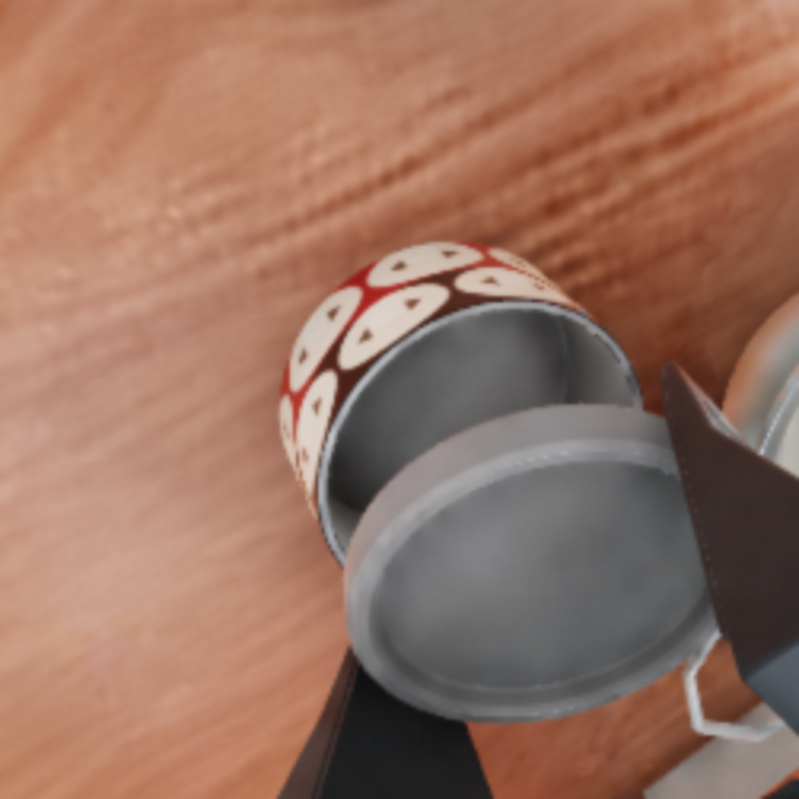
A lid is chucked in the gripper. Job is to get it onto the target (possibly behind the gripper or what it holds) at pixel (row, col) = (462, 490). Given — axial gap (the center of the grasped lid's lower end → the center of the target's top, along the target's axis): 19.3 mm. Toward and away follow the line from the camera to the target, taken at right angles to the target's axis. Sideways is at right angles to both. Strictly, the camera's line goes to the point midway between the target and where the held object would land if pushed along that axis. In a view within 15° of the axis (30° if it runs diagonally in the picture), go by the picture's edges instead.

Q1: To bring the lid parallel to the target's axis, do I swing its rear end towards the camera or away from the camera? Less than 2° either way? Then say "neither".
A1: towards
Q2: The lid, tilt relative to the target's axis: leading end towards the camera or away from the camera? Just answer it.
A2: towards
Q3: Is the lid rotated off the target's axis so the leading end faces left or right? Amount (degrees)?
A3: right, 17°
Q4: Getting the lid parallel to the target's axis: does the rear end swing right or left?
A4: right
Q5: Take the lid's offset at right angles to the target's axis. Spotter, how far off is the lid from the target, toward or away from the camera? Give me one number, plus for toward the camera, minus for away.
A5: -7 mm
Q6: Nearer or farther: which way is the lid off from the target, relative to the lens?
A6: Farther
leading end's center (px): (545, 552)
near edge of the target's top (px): (399, 338)
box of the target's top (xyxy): [315, 297, 644, 615]
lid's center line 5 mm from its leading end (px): (551, 576)
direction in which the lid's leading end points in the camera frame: [-0.21, -0.54, 0.81]
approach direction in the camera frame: [-0.41, -0.31, 0.86]
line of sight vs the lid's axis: 51°
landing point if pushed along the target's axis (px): (502, 494)
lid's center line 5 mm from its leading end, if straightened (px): (557, 569)
